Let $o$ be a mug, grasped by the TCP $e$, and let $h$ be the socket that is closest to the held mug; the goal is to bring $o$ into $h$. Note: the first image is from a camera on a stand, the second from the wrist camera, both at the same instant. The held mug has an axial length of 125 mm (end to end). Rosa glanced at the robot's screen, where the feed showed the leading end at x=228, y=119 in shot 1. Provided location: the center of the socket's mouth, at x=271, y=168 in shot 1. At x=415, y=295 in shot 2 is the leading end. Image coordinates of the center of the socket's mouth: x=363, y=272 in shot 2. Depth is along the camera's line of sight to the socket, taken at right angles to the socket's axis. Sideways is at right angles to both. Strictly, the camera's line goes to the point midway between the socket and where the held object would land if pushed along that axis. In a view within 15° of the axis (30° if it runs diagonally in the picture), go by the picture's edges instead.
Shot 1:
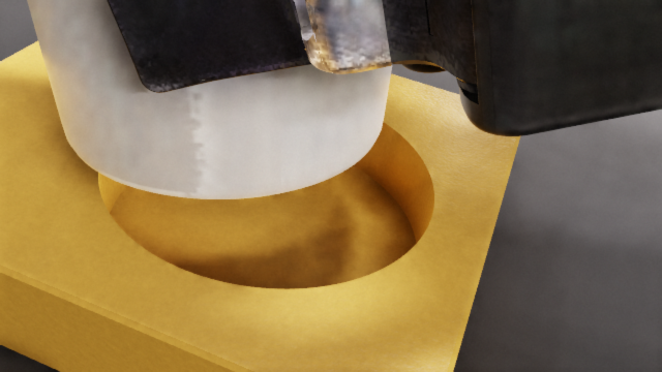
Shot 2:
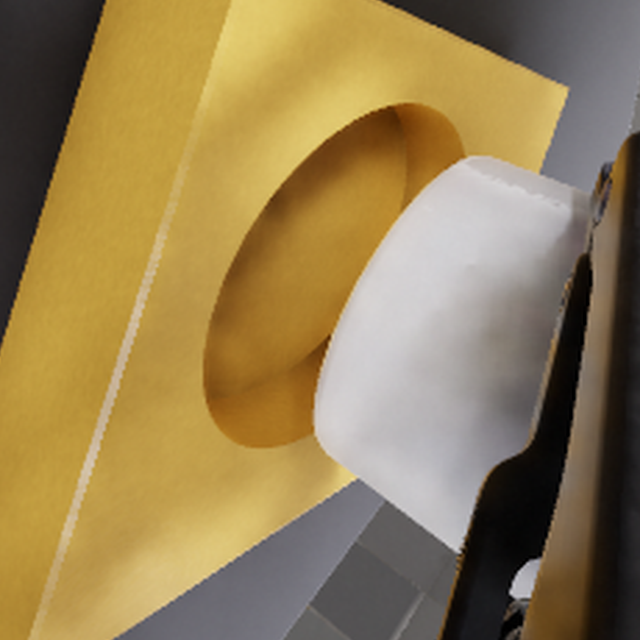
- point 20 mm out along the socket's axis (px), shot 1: x=279, y=93
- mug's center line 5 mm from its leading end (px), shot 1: x=227, y=100
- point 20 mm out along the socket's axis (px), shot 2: x=442, y=315
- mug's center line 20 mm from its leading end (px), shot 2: x=494, y=337
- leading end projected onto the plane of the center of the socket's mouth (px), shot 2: x=394, y=283
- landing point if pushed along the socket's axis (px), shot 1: x=227, y=140
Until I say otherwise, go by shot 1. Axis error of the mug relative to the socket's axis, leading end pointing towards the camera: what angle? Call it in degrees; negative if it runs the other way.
+5
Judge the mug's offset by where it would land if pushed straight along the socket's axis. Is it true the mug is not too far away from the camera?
No
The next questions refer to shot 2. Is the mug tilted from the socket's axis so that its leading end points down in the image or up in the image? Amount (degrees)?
0°
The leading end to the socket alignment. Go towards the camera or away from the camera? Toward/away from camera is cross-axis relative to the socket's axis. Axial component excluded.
towards
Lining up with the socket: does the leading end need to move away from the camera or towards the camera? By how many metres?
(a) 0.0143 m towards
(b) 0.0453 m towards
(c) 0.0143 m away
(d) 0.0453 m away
a
